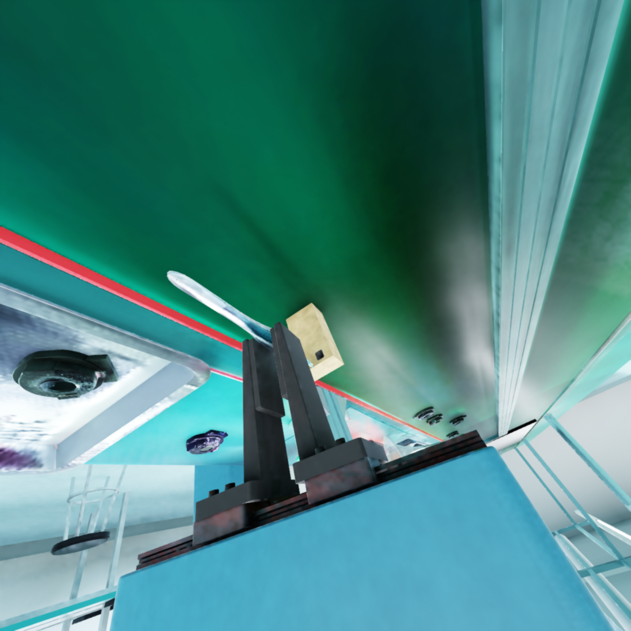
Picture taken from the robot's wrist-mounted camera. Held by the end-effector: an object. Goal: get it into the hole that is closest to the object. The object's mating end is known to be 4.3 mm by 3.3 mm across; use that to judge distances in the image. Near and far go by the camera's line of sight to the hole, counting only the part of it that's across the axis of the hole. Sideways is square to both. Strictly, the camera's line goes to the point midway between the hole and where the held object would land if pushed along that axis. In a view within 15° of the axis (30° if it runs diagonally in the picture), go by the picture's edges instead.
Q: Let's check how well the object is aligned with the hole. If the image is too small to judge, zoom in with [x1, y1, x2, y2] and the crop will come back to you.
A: [250, 310, 350, 410]
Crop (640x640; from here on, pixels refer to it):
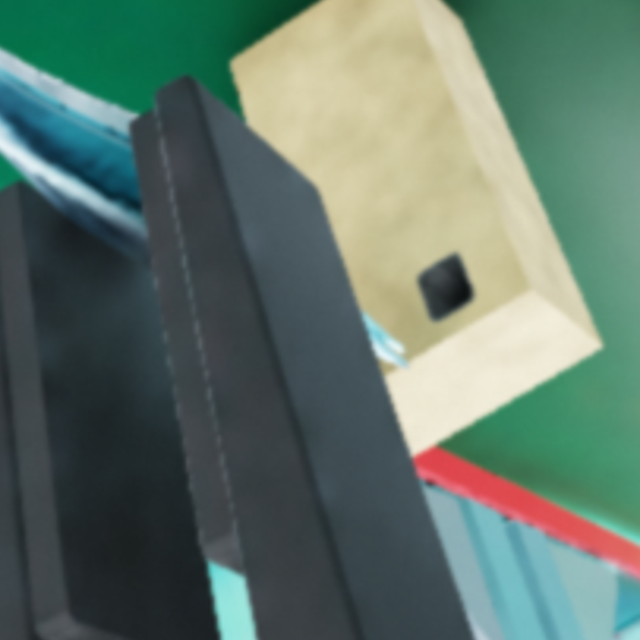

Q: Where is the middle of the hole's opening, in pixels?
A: (445, 287)

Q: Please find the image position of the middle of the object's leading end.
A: (404, 357)

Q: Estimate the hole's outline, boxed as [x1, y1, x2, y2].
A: [417, 252, 474, 322]

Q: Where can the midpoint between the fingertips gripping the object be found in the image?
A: (142, 199)

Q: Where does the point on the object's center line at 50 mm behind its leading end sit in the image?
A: (186, 217)

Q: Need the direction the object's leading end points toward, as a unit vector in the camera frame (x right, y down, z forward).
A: [0.42, 0.44, 0.80]

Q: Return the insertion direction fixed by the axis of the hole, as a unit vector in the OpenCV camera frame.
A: [0.49, 0.47, 0.73]

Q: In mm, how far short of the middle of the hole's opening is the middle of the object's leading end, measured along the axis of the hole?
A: 1.7 mm

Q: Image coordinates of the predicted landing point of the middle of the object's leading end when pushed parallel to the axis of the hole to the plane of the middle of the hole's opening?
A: (411, 362)

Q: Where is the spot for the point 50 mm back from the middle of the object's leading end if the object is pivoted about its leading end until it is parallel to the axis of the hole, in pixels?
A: (154, 196)

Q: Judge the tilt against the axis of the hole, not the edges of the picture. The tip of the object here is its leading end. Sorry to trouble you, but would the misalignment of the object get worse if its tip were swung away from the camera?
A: Yes

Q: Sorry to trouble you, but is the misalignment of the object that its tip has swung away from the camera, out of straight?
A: Yes

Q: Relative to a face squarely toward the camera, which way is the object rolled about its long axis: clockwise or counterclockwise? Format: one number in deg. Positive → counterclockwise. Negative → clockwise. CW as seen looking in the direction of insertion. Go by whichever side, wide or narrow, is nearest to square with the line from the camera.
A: -35

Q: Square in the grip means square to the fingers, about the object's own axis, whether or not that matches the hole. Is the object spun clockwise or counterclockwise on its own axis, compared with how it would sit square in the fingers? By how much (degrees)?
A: counterclockwise, 1 degree

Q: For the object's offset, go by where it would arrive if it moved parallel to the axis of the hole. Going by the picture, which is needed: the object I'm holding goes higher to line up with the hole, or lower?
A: higher

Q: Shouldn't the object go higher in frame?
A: Yes
